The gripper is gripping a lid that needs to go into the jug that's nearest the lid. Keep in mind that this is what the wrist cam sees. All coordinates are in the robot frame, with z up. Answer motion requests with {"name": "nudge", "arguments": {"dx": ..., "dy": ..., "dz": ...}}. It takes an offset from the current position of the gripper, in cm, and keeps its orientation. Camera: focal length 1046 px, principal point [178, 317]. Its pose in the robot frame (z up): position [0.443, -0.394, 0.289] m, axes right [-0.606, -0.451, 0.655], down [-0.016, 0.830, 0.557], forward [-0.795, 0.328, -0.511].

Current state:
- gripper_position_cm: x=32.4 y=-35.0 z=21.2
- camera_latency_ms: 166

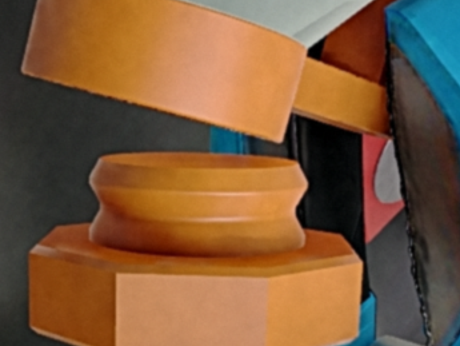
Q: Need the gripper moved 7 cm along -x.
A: {"name": "nudge", "arguments": {"dx": -7.0, "dy": 0.0, "dz": 0.0}}
